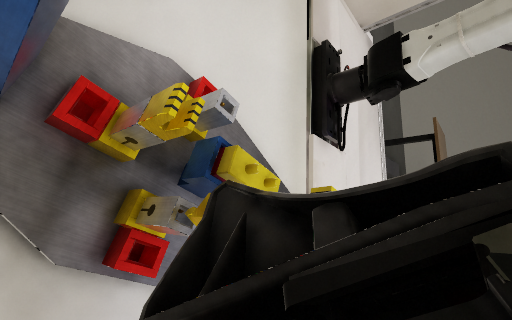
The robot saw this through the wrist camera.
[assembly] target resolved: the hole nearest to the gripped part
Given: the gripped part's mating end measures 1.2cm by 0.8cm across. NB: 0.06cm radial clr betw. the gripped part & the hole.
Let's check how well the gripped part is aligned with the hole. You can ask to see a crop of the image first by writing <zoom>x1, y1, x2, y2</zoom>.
<zoom>140, 170, 240, 270</zoom>
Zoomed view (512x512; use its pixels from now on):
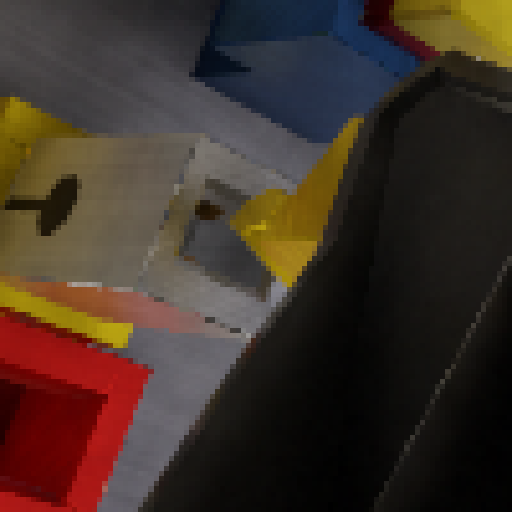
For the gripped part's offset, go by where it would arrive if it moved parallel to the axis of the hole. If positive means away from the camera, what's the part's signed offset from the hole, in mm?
+2 mm
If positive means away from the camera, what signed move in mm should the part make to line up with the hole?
-2 mm
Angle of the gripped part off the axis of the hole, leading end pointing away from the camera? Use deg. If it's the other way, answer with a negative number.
+1
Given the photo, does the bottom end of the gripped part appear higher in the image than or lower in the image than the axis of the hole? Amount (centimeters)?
0.0 cm
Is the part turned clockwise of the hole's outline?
Yes.
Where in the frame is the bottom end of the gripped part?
(265, 242)
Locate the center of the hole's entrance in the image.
(236, 240)
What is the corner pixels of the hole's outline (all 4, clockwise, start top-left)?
(207, 181), (291, 222), (263, 297), (176, 259)
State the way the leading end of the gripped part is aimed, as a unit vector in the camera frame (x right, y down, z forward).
[-0.75, 0.17, 0.64]
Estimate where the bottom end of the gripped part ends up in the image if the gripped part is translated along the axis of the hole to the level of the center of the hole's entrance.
(251, 241)
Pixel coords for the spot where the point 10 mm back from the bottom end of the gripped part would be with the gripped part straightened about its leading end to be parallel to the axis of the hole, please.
(312, 245)
